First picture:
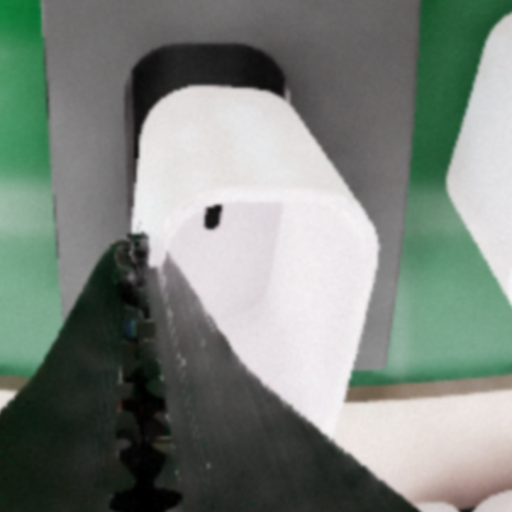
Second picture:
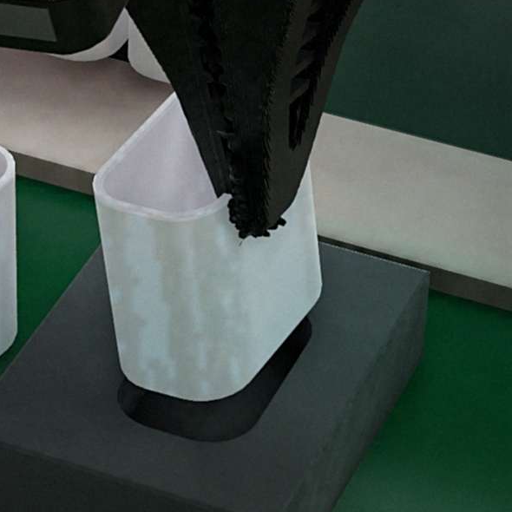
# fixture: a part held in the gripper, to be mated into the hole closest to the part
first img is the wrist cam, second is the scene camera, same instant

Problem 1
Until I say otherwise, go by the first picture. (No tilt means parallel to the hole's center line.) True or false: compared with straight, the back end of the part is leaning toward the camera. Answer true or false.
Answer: true
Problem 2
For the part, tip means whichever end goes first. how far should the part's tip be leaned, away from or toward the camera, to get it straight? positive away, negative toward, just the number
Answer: -2°
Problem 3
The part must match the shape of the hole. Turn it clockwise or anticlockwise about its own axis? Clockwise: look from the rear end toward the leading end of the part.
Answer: anticlockwise
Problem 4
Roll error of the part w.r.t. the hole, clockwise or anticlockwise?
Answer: clockwise
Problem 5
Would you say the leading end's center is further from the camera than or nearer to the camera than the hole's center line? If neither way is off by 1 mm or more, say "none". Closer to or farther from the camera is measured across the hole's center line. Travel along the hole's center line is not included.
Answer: further
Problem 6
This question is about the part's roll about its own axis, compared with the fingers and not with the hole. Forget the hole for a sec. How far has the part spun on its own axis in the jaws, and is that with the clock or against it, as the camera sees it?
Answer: 7 degrees with the clock
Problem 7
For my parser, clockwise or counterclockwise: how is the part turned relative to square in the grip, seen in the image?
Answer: clockwise
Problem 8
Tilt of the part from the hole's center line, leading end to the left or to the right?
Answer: left
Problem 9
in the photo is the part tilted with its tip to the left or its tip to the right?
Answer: left
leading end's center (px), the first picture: (212, 211)
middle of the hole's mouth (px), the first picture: (206, 171)
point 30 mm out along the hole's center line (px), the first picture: (199, 259)
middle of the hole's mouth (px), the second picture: (215, 361)
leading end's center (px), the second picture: (222, 328)
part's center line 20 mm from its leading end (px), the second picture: (211, 242)
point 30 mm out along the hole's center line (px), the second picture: (220, 235)
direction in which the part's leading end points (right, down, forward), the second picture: [0.13, 0.80, 0.59]
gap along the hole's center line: 4 mm
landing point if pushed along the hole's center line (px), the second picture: (221, 342)
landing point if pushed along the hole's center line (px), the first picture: (213, 201)
